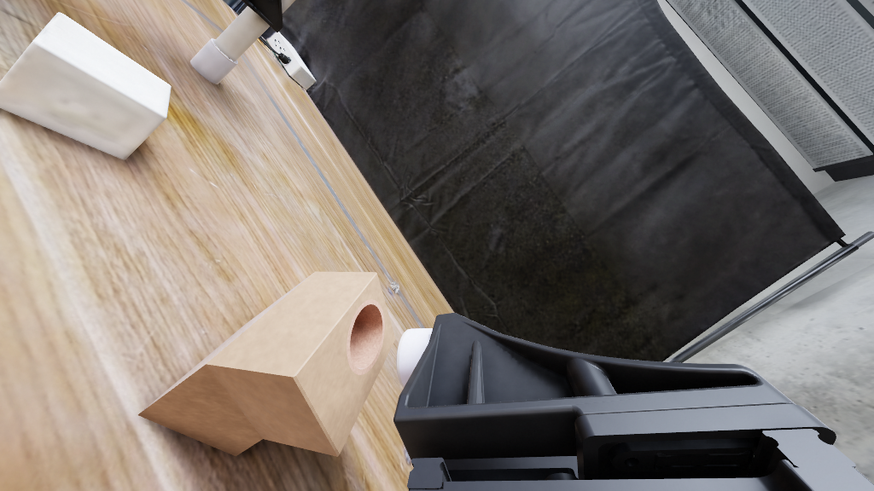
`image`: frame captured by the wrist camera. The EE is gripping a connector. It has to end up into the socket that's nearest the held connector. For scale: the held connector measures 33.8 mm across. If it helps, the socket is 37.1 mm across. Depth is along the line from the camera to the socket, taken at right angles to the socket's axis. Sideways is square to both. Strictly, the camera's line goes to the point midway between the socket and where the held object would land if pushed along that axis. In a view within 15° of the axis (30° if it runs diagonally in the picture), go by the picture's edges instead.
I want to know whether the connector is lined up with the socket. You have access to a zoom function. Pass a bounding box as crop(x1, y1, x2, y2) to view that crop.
crop(300, 250, 470, 420)
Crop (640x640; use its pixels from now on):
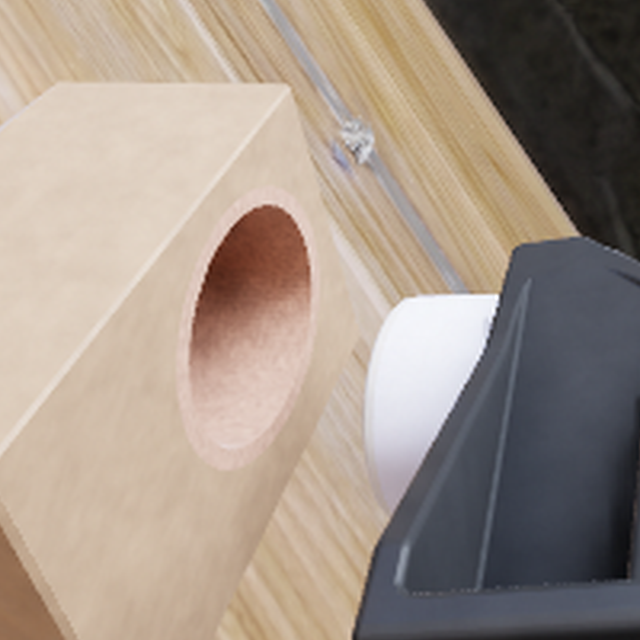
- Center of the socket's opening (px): (257, 322)
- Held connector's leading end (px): (408, 406)
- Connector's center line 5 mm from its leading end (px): (437, 406)
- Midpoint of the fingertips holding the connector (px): (575, 326)
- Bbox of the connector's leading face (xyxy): [359, 297, 449, 524]
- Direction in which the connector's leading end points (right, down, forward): [-0.94, 0.12, 0.31]
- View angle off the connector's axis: 65°
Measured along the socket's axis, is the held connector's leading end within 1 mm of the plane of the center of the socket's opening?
No
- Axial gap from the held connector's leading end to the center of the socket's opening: 23.5 mm
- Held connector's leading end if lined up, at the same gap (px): (391, 333)
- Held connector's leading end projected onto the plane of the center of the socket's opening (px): (278, 392)
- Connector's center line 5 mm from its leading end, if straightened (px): (438, 409)
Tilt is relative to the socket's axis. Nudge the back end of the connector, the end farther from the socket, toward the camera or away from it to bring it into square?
Away from it
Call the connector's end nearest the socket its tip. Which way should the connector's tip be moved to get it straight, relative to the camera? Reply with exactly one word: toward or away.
toward
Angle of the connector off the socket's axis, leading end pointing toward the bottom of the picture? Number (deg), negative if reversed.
5
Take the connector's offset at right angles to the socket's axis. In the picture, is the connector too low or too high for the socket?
It's too low in the picture.
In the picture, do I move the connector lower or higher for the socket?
Move it higher in the picture.
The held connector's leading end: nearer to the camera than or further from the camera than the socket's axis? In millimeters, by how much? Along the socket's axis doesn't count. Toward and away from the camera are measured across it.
11.3 mm further
